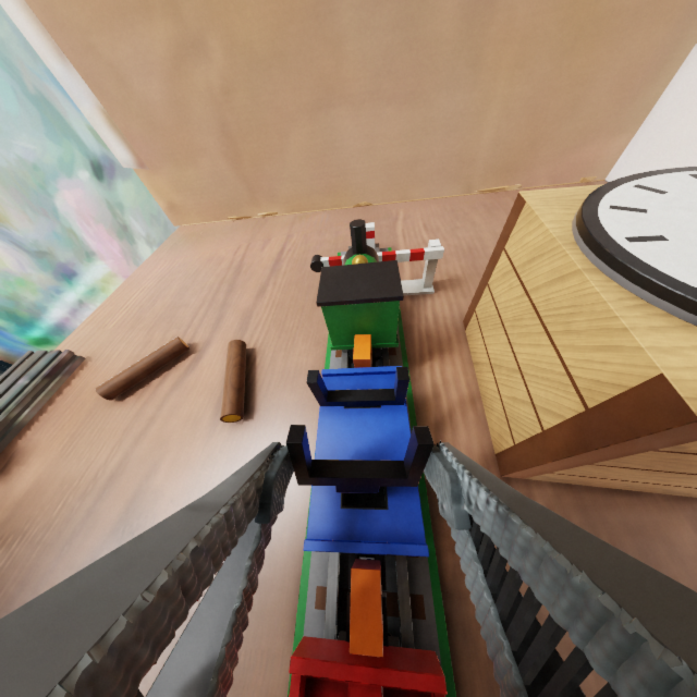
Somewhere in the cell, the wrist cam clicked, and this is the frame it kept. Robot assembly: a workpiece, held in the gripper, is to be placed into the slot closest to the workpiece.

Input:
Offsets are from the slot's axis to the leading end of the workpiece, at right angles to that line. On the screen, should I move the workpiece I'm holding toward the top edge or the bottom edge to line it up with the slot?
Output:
bottom
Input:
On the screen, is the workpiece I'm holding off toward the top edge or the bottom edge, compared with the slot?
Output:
top
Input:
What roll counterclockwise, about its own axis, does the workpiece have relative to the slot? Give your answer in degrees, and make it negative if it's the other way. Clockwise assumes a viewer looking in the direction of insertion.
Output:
2
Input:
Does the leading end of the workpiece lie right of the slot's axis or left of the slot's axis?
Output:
left
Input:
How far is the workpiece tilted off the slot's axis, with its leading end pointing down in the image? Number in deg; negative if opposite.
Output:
18
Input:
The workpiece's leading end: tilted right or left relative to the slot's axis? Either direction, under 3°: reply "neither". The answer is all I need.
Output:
left
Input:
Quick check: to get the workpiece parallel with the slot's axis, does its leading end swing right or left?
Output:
right
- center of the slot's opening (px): [363, 494]
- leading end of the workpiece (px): [356, 485]
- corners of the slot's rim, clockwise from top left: [343, 483], [384, 484], [385, 507], [342, 506]
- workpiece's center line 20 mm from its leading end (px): [358, 465]
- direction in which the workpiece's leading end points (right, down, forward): [0.00, 0.81, 0.58]
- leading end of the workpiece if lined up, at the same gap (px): [362, 493]
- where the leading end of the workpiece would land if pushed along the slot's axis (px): [358, 487]
